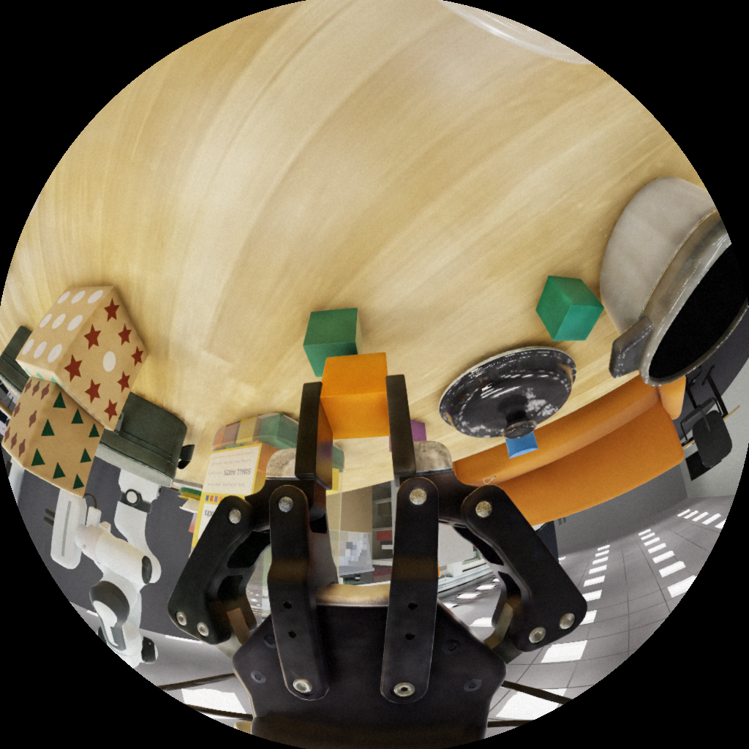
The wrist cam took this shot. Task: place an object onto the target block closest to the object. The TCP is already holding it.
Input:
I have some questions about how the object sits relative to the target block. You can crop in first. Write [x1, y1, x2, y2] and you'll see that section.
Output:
[250, 280, 470, 500]
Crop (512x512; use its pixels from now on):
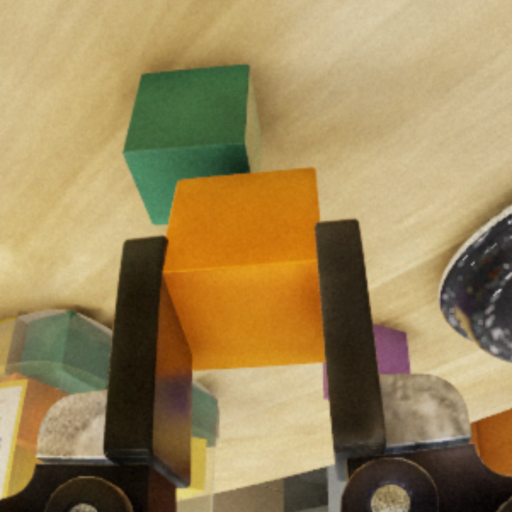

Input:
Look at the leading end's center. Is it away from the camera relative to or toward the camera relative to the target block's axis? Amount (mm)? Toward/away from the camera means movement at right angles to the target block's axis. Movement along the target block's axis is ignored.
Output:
Toward, 3.7 mm

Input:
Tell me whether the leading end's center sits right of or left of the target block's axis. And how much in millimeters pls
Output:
Right, 13.1 mm

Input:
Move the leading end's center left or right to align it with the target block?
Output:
Left

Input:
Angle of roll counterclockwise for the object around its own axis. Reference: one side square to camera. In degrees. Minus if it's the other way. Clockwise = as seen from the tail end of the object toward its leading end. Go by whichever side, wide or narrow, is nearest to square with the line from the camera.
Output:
9.9

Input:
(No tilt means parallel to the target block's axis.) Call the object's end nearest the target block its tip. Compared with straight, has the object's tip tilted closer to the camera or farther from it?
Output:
Farther from the camera.

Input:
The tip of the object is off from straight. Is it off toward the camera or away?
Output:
away
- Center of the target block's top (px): [194, 188]
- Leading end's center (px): [254, 225]
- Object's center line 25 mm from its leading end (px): [250, 320]
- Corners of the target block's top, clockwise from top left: [120, 153], [245, 143], [260, 221], [152, 227]
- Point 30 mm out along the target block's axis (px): [181, 313]
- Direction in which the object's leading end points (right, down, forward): [-0.01, -0.64, 0.77]
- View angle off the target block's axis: 50.9 degrees
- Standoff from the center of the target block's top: 11.1 mm
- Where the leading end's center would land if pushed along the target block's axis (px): [256, 182]
